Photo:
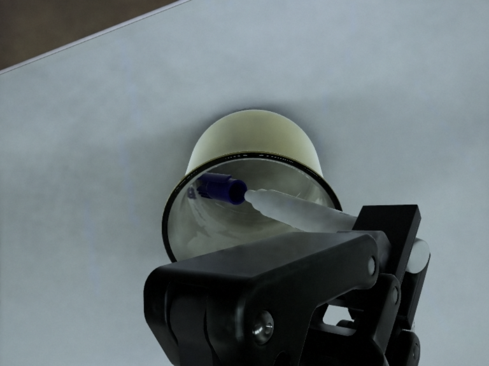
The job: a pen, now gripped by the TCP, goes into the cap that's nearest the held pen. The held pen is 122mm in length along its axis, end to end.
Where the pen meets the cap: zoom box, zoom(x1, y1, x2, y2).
zoom(190, 150, 290, 250)
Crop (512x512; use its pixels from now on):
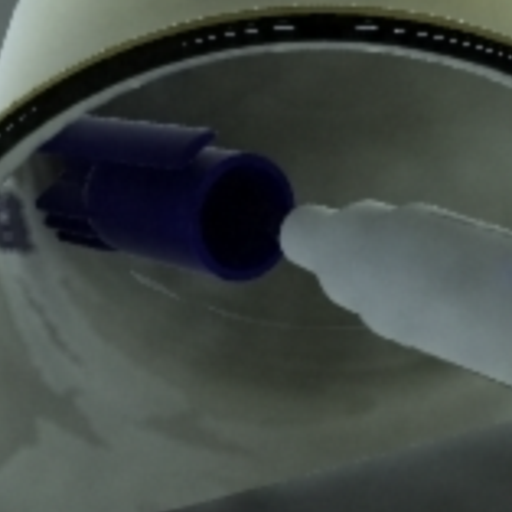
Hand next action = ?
Swing the pen's tail end 5.0° toward the top of the picture and 4.4° further from the camera, pivoting on its leading end. Then push it straight in.
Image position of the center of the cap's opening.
[245, 217]
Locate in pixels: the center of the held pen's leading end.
[273, 222]
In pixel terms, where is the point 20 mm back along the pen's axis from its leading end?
[365, 256]
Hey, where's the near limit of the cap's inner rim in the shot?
[201, 209]
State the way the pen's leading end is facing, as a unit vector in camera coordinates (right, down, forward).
[-0.52, -0.17, 0.84]
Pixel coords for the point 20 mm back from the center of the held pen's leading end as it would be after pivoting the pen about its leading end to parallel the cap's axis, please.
[379, 242]
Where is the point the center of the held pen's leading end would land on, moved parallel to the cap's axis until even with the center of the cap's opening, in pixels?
[246, 217]
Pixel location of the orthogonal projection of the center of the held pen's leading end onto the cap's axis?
[271, 223]
